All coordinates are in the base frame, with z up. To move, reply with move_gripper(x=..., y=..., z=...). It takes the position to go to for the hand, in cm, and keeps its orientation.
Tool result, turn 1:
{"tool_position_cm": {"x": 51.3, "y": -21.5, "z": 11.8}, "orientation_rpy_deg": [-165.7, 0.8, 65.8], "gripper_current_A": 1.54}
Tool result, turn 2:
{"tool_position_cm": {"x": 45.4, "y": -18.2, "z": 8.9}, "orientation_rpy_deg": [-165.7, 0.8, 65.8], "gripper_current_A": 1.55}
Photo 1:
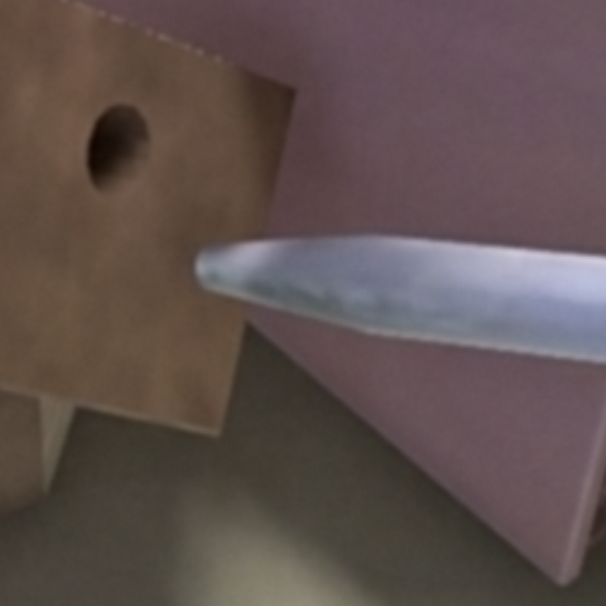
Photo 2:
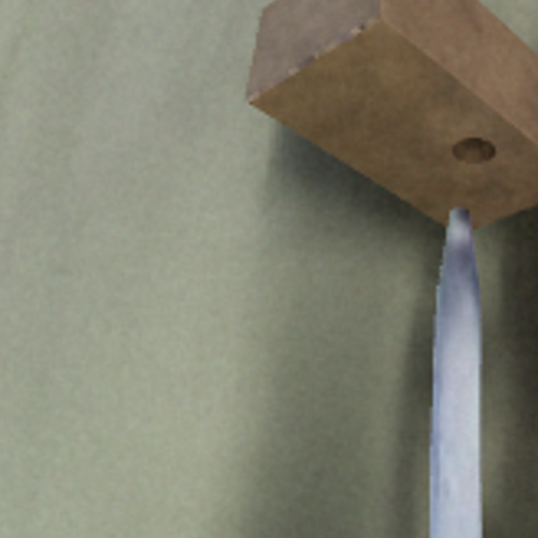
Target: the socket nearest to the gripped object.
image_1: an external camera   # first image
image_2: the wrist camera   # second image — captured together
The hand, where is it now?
{"x": 45.4, "y": -18.2, "z": 8.9}
